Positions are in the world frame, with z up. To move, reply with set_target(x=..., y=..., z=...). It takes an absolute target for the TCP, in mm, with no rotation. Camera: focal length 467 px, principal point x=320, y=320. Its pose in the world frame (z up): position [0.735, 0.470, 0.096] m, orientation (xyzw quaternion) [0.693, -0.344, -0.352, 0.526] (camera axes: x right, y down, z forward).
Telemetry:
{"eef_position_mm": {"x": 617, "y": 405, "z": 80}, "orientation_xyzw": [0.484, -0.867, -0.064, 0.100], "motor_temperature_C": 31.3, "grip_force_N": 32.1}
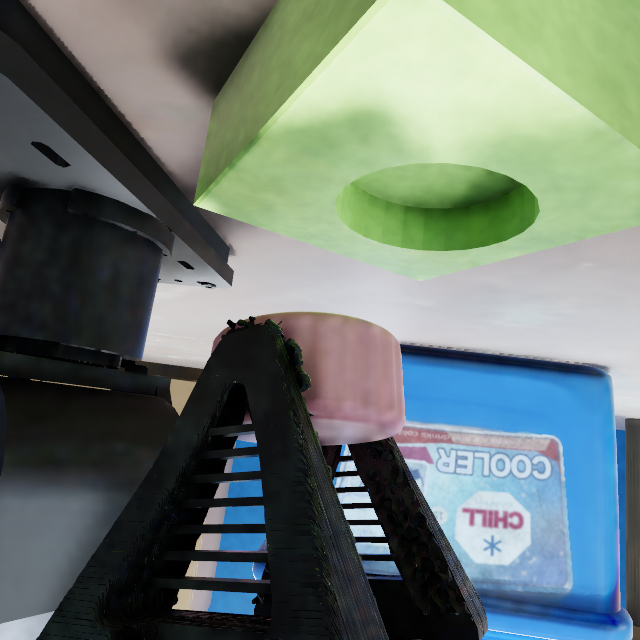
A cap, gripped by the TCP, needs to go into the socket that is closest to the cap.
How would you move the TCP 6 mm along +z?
set_target(x=617, y=405, z=86)
